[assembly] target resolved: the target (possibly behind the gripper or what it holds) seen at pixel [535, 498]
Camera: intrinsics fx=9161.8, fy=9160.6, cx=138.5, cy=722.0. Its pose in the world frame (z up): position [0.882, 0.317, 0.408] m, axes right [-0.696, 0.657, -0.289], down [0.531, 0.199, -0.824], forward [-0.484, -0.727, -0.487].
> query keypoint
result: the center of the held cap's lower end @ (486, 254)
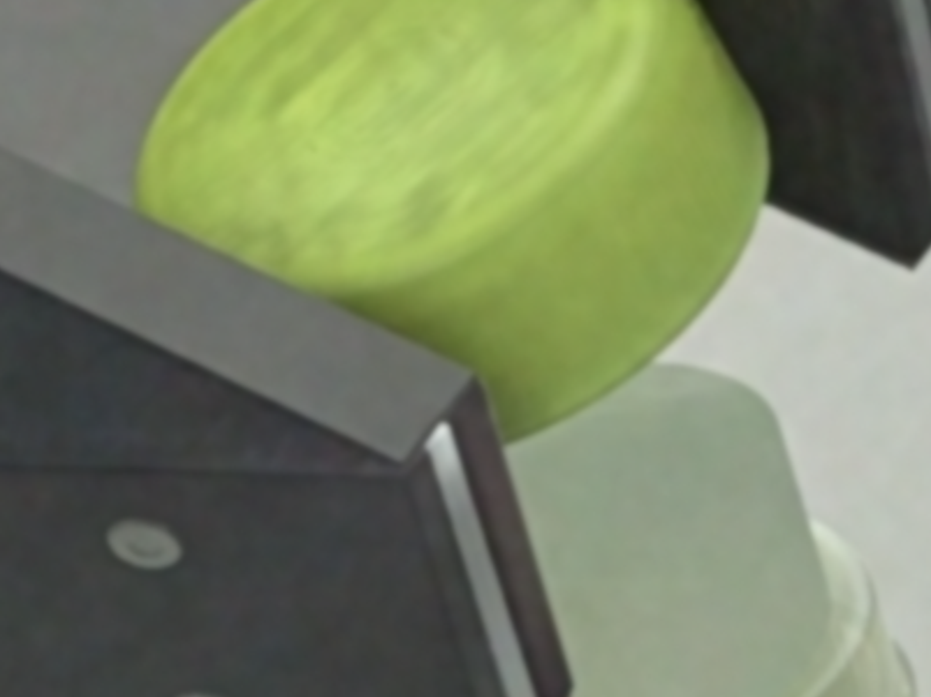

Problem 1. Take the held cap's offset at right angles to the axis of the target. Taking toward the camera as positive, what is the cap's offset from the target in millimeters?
-0.9 mm
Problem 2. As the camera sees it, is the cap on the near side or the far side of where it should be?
the far side
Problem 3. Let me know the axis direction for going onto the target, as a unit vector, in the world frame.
[0.00, 0.00, -1.00]
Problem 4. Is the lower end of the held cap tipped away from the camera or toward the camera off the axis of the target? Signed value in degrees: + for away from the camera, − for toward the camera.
9
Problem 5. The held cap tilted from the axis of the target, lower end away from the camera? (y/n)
yes
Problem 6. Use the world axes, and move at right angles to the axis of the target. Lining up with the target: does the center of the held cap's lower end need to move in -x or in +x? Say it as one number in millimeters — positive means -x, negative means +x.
-1.7
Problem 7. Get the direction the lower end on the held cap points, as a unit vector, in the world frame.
[-0.23, -0.03, -0.97]
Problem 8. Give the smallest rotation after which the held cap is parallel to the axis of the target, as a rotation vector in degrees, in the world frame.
[2, -13, 0]
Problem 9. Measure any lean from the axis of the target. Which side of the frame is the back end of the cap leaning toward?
Left
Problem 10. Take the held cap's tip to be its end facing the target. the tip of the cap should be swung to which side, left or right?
left
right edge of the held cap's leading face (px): (764, 121)
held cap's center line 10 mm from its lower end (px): (406, 111)
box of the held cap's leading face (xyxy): [207, 40, 769, 476]
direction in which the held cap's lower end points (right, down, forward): [0.42, 0.67, 0.61]
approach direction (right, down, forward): [0.29, 0.82, 0.49]
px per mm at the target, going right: 19.7
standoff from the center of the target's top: 13.7 mm
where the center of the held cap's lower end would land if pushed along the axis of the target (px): (559, 482)
